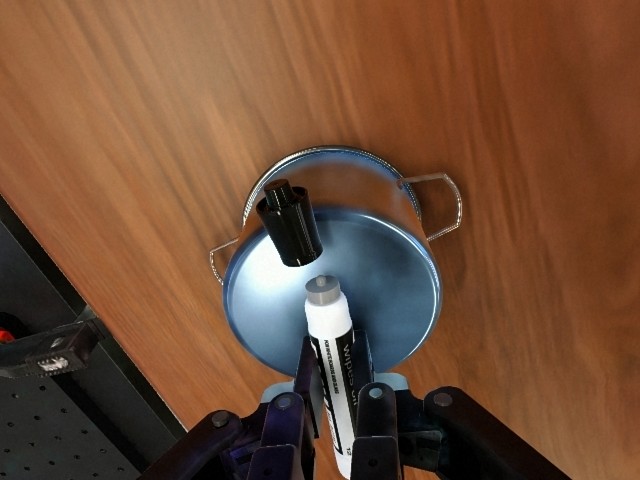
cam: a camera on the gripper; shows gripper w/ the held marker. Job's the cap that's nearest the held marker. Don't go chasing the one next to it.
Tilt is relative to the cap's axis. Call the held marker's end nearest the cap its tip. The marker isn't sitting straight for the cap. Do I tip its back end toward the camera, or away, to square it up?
Away

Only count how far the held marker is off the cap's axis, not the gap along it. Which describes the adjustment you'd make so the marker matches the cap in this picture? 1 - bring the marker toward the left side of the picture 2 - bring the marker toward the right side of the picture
1

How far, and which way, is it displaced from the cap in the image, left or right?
3 mm right

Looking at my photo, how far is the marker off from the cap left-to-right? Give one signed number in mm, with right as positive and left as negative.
+3 mm

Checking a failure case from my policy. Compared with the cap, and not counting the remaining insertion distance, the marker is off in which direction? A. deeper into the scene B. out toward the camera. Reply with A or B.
A

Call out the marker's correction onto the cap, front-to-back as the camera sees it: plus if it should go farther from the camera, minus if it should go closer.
-2 mm

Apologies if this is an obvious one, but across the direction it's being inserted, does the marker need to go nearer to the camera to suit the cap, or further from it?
nearer

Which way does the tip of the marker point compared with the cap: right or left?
Right

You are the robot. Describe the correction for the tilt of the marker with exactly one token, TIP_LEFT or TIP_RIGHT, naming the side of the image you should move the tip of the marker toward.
TIP_LEFT

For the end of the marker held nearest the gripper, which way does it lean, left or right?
left
